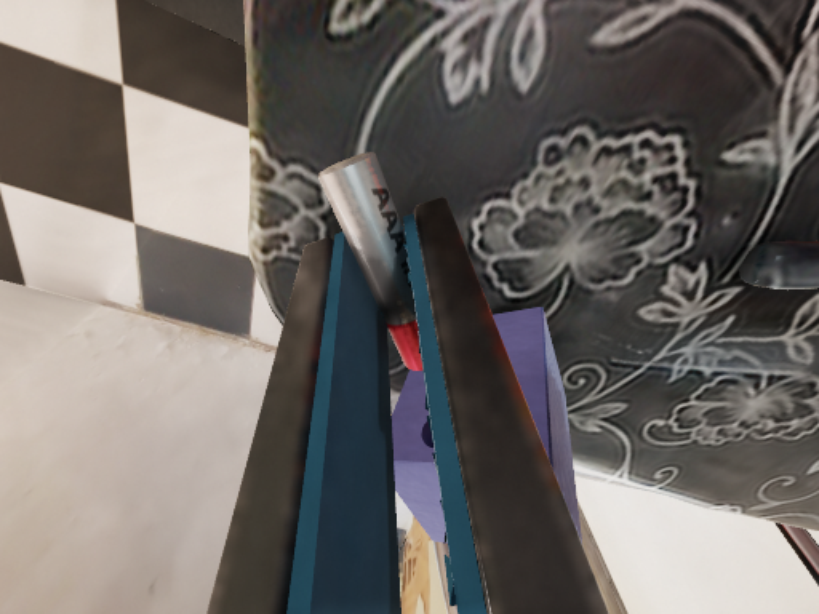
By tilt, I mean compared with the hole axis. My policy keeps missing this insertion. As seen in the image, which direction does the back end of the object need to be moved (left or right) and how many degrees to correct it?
Left, 3 degrees
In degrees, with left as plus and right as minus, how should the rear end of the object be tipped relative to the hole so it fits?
+3°
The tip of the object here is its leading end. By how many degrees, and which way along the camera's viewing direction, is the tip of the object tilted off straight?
2° away from the camera
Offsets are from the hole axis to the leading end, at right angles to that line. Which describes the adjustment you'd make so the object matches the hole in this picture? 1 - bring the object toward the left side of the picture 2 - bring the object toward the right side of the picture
1
